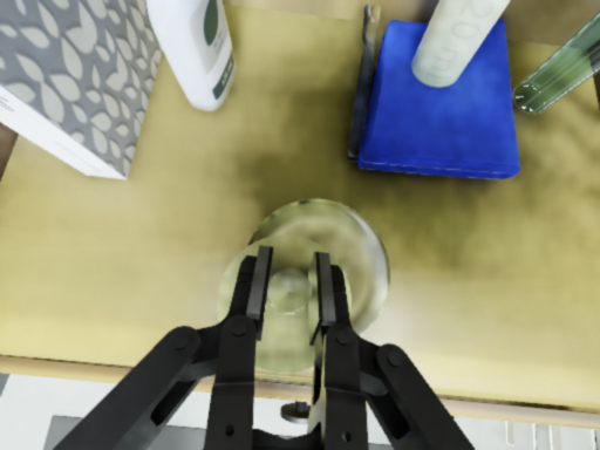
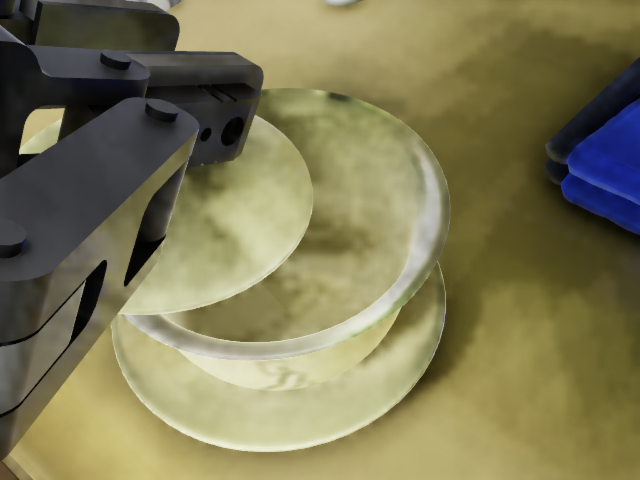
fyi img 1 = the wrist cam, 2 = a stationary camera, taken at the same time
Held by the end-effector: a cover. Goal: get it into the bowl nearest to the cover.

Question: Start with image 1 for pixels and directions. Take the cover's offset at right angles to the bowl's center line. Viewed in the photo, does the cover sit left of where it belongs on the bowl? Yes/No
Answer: Yes
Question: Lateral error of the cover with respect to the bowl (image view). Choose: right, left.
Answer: Left
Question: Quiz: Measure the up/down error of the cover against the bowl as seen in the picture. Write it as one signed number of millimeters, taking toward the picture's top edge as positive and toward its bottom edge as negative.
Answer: -17.4 mm
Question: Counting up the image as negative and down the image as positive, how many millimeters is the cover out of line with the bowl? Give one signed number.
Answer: +17.4 mm
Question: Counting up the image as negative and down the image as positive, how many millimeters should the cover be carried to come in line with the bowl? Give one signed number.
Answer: -17.4 mm
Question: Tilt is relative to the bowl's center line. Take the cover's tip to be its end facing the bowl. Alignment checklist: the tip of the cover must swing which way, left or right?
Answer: right
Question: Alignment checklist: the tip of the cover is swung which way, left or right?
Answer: left
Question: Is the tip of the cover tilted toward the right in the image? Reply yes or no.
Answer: no
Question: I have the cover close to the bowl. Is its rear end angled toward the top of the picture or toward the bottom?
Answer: Top
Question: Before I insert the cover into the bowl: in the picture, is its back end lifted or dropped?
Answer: Lifted
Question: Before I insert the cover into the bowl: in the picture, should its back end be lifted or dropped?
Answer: Dropped
